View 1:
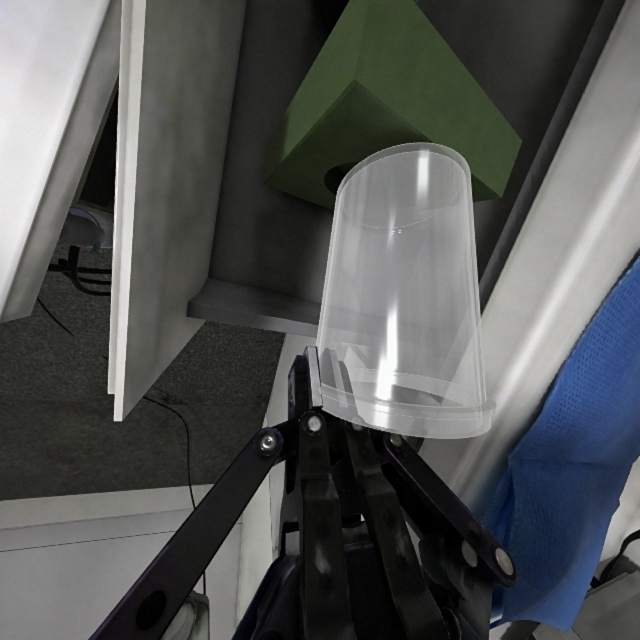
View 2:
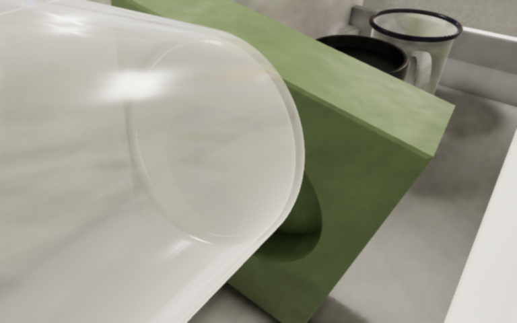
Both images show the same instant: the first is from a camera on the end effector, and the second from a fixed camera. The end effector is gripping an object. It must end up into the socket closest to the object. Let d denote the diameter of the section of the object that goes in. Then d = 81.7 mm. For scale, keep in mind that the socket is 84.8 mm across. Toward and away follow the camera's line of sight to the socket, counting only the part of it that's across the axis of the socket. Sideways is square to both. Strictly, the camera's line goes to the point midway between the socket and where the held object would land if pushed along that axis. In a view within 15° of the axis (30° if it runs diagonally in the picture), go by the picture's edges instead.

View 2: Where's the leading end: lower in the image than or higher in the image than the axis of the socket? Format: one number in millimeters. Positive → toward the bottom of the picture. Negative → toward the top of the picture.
-22.5

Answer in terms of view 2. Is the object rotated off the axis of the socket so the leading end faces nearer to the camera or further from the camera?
Further

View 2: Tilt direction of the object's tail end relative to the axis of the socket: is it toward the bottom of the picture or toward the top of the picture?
Up

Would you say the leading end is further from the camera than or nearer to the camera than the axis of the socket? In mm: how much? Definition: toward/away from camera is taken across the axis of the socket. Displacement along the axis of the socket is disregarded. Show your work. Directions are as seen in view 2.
View 2: leading end at [205, 144], socket at [235, 191]
View 1: leading end at [396, 198], socket at [375, 190]
Let g be the gap along the axis, d the offset away from view 2's camera, and s the offset downward in view 2
s ≈ -22.5 mm
In view 2 it looks -4.4 mm out along the axis: 0.83 g + 0.56 d + 0.05 s = -4.4
In view 1 it looks 14.8 mm across the axis (right is positive): -0.89 d + 0.45 s = 14.8
Solving: g = 14.9 mm, d = -28.0 mm
Answer: Nearer, 28.0 mm
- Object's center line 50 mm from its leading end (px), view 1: [392, 271]
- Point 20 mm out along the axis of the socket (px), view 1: [369, 216]
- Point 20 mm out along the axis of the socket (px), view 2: [207, 220]
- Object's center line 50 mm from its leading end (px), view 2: [77, 184]
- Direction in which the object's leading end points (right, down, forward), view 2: [0.51, -0.24, 0.83]
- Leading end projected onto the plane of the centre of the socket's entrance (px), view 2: [229, 124]
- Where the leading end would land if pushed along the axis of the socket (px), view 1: [402, 172]
